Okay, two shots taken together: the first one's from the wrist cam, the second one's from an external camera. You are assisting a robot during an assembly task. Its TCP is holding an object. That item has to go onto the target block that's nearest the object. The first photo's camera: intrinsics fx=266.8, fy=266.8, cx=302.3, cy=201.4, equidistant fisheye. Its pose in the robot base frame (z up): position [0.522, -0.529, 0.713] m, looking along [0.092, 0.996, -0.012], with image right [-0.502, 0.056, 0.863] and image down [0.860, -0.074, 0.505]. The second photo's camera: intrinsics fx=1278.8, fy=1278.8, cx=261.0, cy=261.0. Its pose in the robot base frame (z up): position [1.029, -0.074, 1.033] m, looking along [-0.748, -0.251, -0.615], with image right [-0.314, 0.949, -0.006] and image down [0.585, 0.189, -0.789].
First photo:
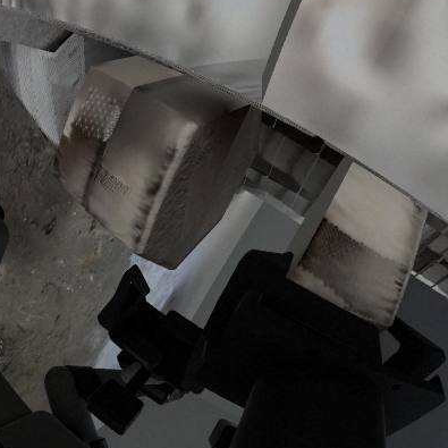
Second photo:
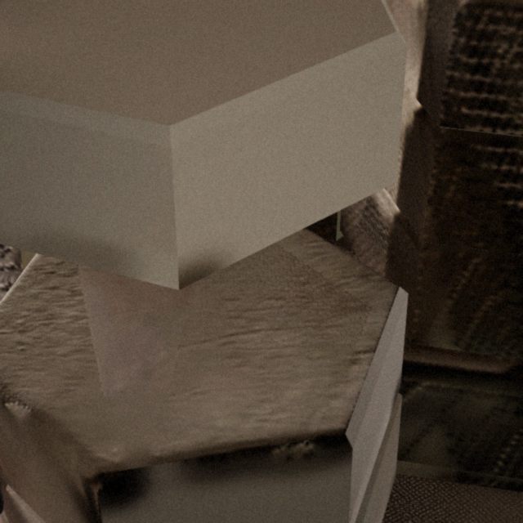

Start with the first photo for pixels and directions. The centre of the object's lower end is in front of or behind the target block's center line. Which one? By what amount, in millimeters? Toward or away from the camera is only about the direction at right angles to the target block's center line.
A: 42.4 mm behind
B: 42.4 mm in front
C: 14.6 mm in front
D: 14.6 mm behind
C

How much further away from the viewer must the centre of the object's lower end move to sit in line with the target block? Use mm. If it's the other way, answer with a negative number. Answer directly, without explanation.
14.6

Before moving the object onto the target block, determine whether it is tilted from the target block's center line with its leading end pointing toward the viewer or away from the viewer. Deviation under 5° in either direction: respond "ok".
ok

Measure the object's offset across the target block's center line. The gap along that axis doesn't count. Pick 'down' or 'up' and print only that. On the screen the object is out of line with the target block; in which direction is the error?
up

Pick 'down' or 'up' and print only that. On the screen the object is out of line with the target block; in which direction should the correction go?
down

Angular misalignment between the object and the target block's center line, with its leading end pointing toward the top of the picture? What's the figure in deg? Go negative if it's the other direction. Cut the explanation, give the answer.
1
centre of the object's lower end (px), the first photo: (297, 238)
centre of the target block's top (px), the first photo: (213, 189)
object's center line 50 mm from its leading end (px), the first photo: (341, 263)
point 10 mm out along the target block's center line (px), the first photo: (220, 193)
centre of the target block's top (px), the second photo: (188, 316)
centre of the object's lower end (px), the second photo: (154, 132)
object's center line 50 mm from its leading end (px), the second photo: (147, 33)
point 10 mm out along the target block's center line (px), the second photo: (187, 301)
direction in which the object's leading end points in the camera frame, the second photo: [0.00, 0.78, 0.63]
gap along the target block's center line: 102.1 mm
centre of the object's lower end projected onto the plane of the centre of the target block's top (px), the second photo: (165, 305)
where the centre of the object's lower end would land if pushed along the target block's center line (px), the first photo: (210, 185)

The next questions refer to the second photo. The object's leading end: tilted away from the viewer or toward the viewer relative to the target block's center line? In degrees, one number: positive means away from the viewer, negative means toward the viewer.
1

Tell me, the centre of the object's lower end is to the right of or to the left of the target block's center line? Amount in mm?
left, 10.8 mm
